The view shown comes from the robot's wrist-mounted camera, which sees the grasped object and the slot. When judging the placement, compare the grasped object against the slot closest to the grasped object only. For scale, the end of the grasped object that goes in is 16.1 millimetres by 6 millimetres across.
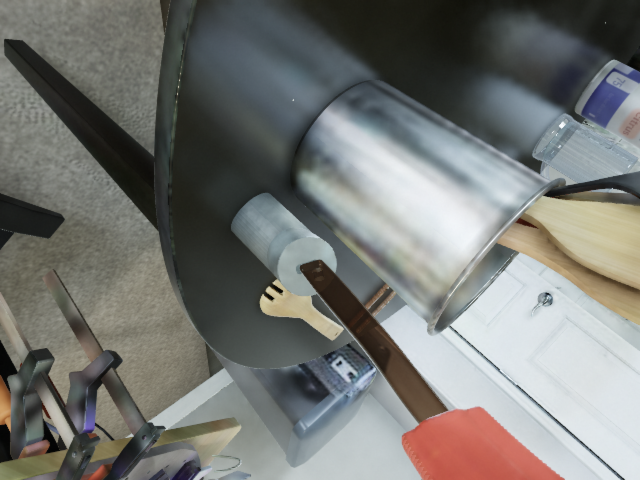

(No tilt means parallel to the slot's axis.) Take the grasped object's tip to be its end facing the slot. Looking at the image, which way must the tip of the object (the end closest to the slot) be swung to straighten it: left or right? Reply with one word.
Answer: left

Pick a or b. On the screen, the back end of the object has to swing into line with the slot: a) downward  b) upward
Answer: b

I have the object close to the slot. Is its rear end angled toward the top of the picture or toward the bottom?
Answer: Bottom

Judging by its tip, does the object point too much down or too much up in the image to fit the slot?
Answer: up

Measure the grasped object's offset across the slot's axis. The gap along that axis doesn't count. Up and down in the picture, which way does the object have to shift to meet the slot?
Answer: Down

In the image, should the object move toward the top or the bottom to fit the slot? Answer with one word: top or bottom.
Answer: bottom

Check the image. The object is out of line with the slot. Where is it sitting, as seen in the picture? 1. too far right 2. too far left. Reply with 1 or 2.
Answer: 2
